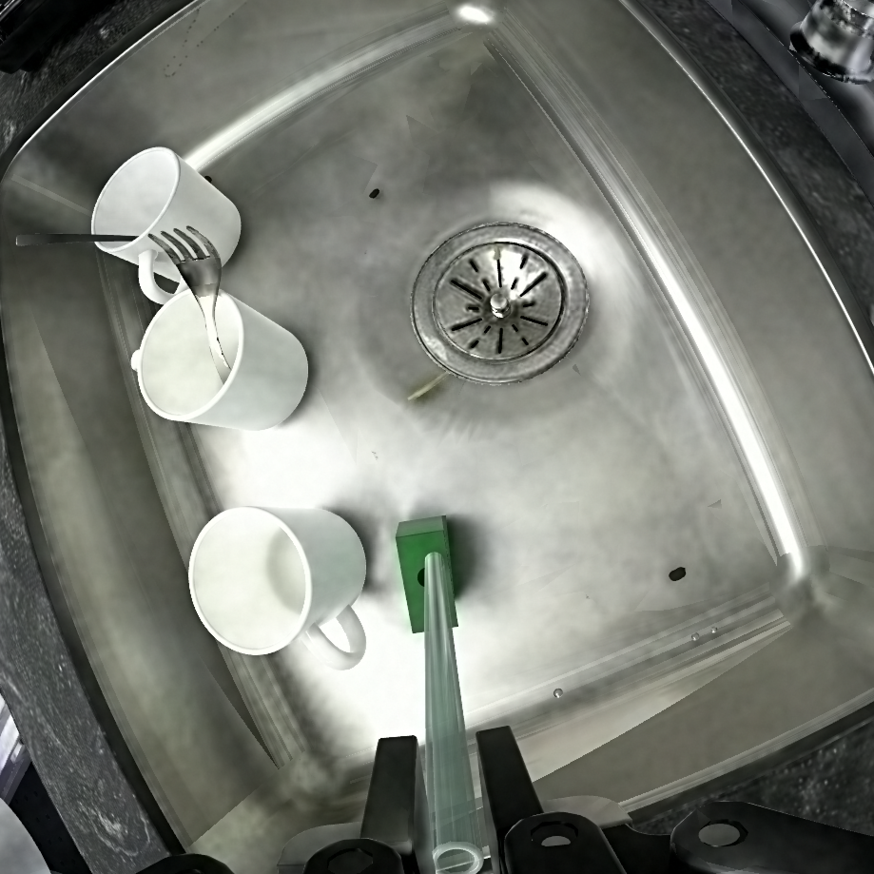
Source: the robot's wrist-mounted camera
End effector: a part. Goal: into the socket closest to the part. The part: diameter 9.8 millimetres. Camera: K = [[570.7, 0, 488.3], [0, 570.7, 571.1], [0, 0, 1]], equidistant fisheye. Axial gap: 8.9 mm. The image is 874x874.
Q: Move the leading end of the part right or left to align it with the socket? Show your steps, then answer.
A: Leading end at (434, 561), socket at (427, 577)
Gap along the axis ≈ 8.9 mm
Pushed straight in, it lands at (434, 557)
Its miss has a component of 6.8 px right
Scale that way ≈ 1.89 px/mm
Offset = 6.8 / 1.89 = 3.6 mm
Answer: left
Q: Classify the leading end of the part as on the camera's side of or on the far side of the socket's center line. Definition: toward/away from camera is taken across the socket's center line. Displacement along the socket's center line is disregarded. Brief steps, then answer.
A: Leading end at (434, 561), socket at (427, 577)
Gap along the axis ≈ 8.9 mm
Pushed straight in, it lands at (434, 557)
Its miss has a component of 20.1 px towards the camera
Scale that way ≈ 1.83 px/mm
Offset = 20.1 / 1.83 = 11.0 mm
Answer: camera's side
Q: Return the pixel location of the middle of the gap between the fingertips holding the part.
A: (448, 784)
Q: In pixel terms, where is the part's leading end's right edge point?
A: (444, 561)
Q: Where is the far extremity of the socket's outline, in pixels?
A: (428, 587)
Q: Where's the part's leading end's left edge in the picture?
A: (424, 561)
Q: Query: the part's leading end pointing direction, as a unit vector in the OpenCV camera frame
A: [-0.11, -0.27, 0.96]
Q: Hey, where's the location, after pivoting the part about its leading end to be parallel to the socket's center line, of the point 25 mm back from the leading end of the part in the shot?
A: (435, 574)
